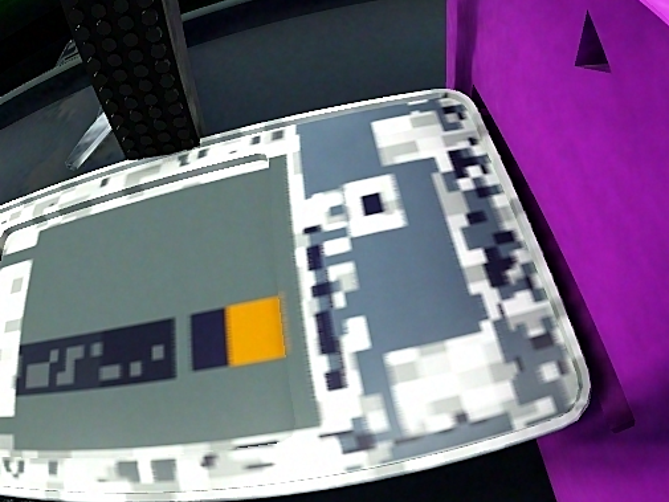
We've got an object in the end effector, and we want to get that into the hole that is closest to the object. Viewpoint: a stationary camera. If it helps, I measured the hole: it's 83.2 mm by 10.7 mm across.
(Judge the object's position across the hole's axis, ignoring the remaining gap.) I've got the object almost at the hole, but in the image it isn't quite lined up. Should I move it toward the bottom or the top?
bottom
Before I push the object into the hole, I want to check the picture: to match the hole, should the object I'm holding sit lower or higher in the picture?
lower
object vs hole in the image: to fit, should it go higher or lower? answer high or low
low
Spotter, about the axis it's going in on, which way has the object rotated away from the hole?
Clockwise
